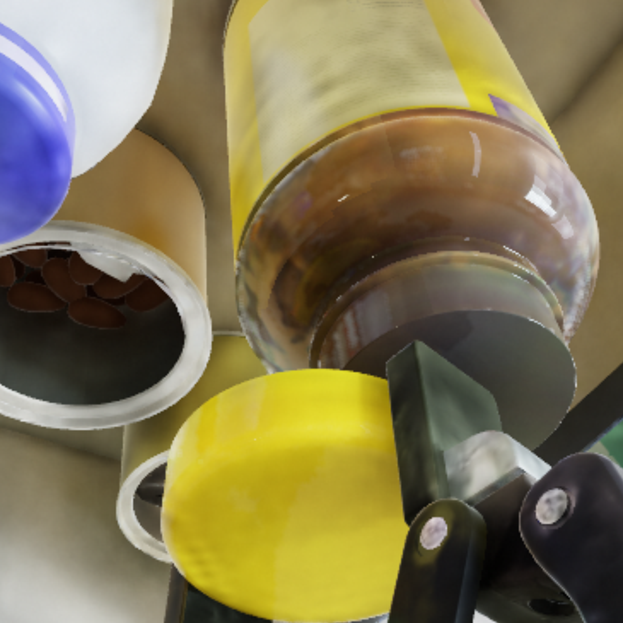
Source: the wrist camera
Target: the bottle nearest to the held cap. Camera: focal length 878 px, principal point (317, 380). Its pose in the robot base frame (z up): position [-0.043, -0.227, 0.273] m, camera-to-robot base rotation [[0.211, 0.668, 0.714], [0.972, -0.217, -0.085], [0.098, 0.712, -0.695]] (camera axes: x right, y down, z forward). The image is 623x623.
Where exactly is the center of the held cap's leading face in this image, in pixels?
(316, 478)
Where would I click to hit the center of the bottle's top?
(452, 407)
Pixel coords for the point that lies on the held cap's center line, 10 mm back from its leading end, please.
(317, 521)
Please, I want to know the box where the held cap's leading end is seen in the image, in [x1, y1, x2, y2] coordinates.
[167, 368, 465, 564]
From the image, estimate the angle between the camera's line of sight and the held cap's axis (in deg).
50
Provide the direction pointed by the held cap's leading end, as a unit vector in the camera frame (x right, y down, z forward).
[-0.01, -0.69, 0.72]
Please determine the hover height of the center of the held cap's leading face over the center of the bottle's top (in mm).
10.4
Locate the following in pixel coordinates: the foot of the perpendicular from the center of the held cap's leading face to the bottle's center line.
(463, 448)
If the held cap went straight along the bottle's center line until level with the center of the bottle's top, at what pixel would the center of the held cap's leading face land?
(311, 436)
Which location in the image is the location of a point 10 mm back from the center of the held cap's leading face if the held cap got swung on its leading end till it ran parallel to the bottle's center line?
(322, 521)
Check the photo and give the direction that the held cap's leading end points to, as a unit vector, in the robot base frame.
[0.05, 0.08, -1.00]
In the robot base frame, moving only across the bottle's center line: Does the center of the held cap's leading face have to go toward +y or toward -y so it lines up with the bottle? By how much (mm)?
28.2 mm +y
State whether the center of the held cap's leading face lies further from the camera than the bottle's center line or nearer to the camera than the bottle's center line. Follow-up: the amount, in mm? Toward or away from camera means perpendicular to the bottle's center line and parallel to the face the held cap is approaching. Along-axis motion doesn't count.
0.6 mm further
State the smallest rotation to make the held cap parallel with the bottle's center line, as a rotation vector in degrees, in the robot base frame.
[-4, 3, 0]
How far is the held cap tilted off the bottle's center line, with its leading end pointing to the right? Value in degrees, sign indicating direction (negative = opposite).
5
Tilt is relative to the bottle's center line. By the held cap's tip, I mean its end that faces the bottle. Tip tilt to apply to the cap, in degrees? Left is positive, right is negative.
+5°
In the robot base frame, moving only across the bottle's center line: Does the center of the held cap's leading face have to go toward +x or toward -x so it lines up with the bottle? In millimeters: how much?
0.3 mm +x
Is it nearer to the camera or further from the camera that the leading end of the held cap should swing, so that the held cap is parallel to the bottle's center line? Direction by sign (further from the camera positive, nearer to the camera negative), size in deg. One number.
-3
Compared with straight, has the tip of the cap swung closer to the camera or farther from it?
farther
